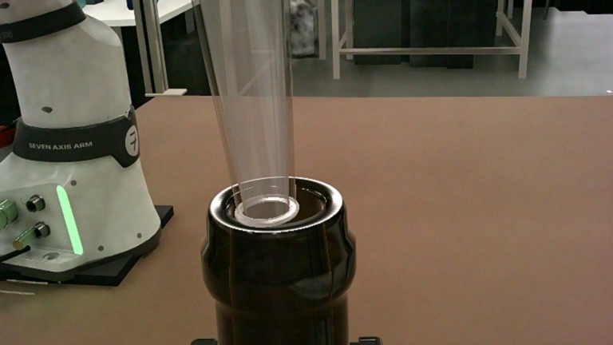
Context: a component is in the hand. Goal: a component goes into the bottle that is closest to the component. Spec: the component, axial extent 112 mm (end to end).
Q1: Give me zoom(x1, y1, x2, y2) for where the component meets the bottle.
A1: zoom(130, 0, 470, 340)
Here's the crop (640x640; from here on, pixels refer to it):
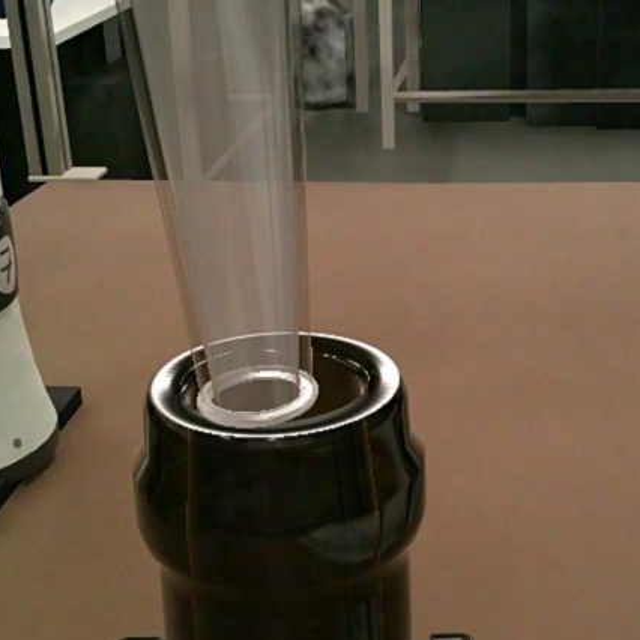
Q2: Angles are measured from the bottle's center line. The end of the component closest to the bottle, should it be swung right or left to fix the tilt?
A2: It should be swung left.
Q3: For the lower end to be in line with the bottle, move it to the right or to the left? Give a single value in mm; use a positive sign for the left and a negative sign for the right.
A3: -1.9
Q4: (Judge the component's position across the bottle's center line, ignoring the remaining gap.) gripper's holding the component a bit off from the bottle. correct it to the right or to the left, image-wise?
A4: to the right
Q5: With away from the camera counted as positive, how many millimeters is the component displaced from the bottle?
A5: -11.0 mm
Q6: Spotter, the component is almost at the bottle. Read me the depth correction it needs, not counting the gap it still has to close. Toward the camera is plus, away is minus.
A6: -11.0 mm
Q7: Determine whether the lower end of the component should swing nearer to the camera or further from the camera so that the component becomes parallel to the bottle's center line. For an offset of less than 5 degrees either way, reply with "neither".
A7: neither
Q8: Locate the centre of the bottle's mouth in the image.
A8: (274, 380)
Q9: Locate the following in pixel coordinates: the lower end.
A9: (258, 402)
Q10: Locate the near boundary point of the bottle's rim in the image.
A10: (278, 421)
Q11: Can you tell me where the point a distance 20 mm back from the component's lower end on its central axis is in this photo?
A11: (235, 213)
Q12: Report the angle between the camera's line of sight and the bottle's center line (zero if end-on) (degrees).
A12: 66 degrees
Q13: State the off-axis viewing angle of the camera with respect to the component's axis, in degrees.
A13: 64 degrees
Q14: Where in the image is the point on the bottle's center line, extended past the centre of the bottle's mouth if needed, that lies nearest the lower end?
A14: (273, 358)
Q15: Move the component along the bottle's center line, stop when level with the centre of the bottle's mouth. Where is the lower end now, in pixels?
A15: (260, 426)
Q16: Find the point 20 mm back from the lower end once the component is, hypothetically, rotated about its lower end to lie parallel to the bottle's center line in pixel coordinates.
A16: (245, 212)
